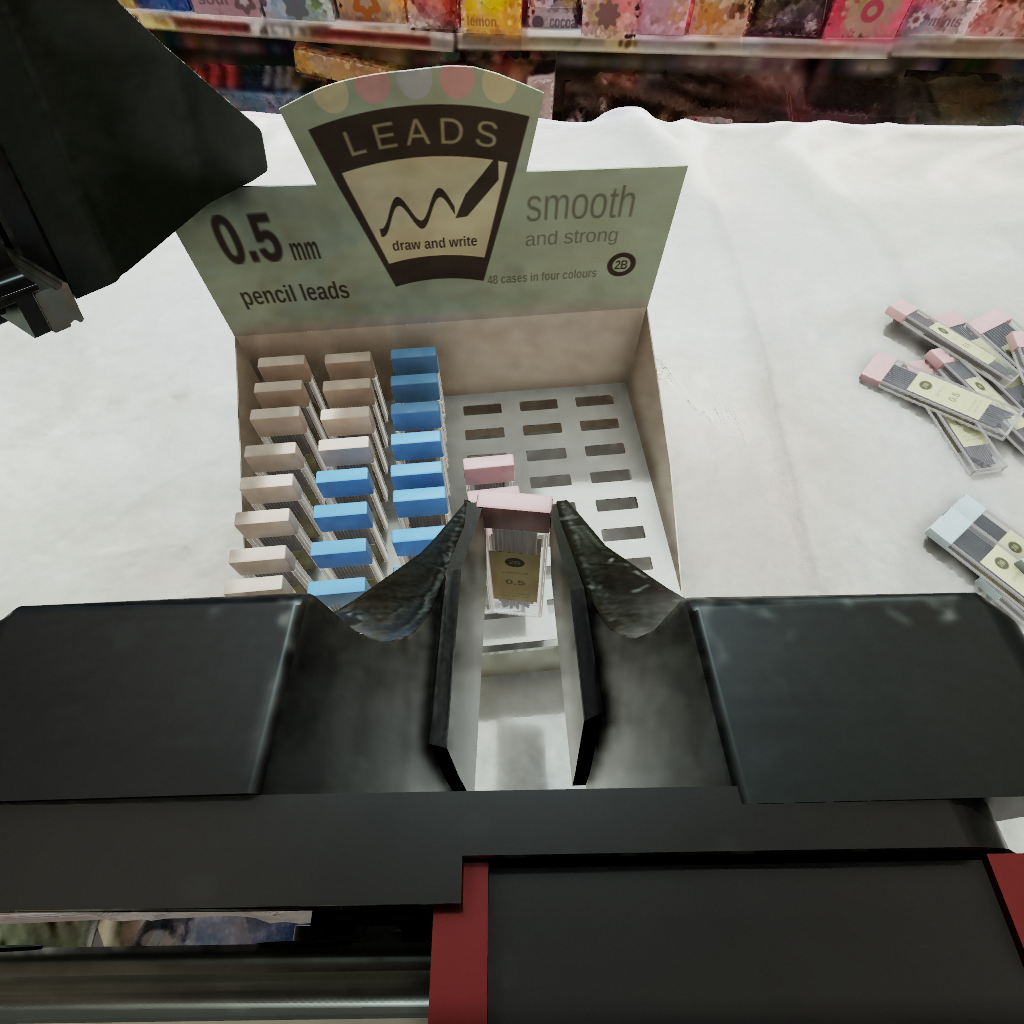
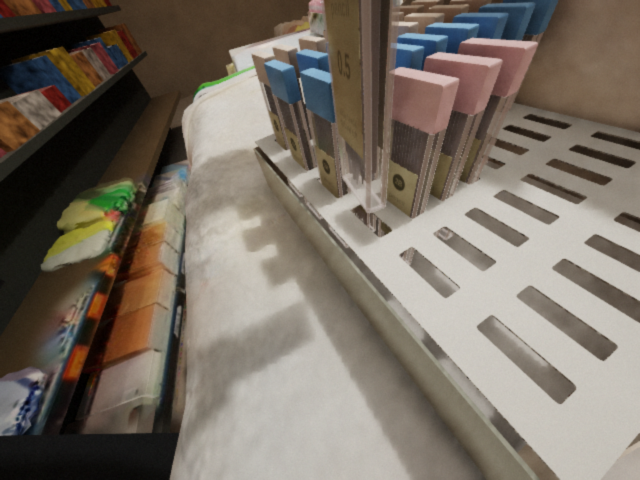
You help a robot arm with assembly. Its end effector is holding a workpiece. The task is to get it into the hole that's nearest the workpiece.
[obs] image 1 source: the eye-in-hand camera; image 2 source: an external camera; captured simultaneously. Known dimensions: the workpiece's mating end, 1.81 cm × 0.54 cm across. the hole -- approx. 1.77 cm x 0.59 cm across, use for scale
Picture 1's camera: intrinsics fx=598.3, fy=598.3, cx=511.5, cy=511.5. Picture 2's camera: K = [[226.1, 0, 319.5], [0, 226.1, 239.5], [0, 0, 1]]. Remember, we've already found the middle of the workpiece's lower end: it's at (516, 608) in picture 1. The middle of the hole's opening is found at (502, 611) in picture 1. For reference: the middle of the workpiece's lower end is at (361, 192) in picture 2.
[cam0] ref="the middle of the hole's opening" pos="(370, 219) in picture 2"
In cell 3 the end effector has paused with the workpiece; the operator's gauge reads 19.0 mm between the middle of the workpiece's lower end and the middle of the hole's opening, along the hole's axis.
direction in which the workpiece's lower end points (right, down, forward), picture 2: [0.17, 0.64, 0.75]
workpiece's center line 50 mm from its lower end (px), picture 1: (515, 544)
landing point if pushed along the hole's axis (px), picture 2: (362, 236)
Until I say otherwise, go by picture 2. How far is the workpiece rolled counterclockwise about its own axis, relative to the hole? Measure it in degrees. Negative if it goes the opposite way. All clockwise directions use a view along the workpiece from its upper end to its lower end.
-12
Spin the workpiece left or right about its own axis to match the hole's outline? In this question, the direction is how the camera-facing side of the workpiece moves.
right
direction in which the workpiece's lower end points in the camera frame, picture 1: [0.01, 0.49, 0.87]
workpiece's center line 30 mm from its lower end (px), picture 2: (356, 56)
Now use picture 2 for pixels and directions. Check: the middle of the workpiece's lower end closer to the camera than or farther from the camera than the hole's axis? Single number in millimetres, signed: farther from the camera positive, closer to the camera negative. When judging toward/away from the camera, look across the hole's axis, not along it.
-7.7
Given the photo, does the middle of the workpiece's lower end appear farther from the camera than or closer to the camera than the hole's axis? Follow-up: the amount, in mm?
closer, 7.7 mm
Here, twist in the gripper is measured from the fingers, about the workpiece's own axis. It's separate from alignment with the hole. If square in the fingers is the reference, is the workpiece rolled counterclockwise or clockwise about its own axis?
clockwise
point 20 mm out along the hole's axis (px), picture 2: (370, 171)
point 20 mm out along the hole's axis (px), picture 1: (501, 590)
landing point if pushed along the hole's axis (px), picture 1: (516, 626)
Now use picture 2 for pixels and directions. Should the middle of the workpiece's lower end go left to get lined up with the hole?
no
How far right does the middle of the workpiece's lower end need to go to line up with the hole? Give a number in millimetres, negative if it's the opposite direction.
+2.5
